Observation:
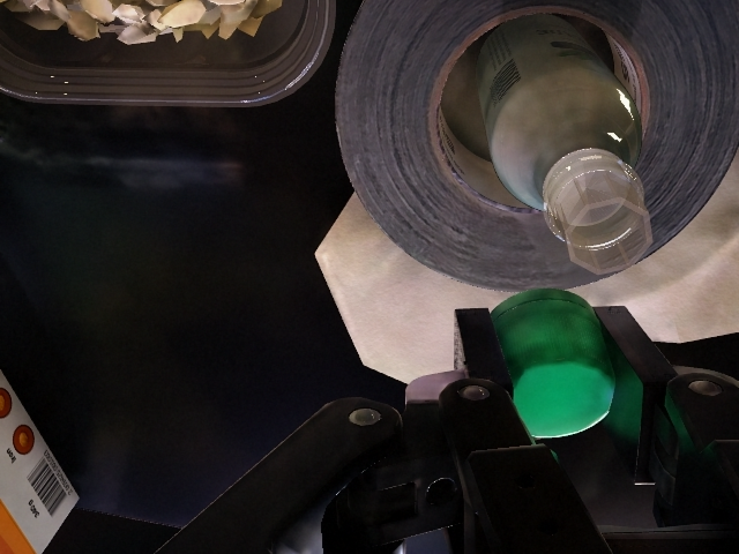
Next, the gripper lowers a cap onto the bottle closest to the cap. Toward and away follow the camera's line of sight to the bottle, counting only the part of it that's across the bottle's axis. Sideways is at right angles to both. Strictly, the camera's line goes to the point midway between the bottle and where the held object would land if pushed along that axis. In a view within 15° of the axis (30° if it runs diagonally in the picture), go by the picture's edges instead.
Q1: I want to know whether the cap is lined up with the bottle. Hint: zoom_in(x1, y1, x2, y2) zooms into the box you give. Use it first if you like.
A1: zoom_in(330, 80, 730, 480)
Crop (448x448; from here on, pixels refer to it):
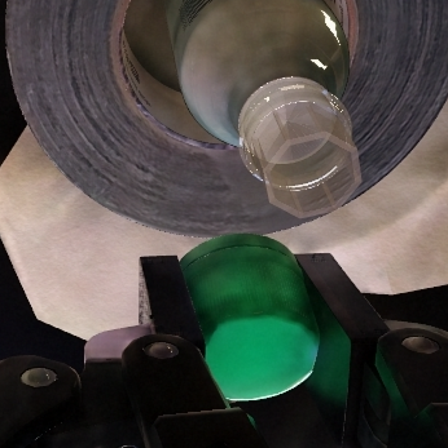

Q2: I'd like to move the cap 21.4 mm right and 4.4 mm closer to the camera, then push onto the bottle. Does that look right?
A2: Not yet. Swing the cap's tail end 11° closer to the camera, pivoting on its leading end. Then make that move, and push it straight on.
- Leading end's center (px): (234, 279)
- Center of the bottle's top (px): (312, 176)
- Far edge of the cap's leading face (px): (250, 319)
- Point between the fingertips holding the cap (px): (231, 298)
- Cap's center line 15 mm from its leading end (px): (247, 336)
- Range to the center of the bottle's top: 18.6 cm
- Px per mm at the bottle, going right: 4.9
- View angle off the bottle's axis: 30°
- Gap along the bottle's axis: 22.3 mm
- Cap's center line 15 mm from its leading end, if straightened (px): (244, 325)
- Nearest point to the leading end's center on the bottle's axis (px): (336, 228)
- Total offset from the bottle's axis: 21.8 mm
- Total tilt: 11°
